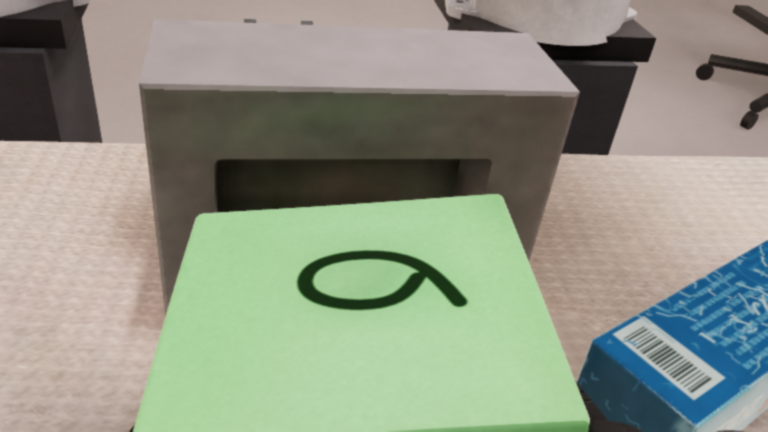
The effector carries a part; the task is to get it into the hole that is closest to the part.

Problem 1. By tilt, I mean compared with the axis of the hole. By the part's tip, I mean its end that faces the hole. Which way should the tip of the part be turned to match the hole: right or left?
Left
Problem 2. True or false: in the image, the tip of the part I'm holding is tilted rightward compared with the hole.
True
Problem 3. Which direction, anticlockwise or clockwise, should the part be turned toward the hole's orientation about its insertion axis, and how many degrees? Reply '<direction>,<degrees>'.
clockwise,7.4
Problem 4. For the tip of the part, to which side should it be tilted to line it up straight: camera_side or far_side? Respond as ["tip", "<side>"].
["tip", "camera_side"]
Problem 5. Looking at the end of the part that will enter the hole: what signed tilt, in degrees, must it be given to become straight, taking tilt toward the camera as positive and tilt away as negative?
6.0°
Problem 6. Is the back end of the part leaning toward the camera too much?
Yes
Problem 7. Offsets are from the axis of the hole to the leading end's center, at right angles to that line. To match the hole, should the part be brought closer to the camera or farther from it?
Farther
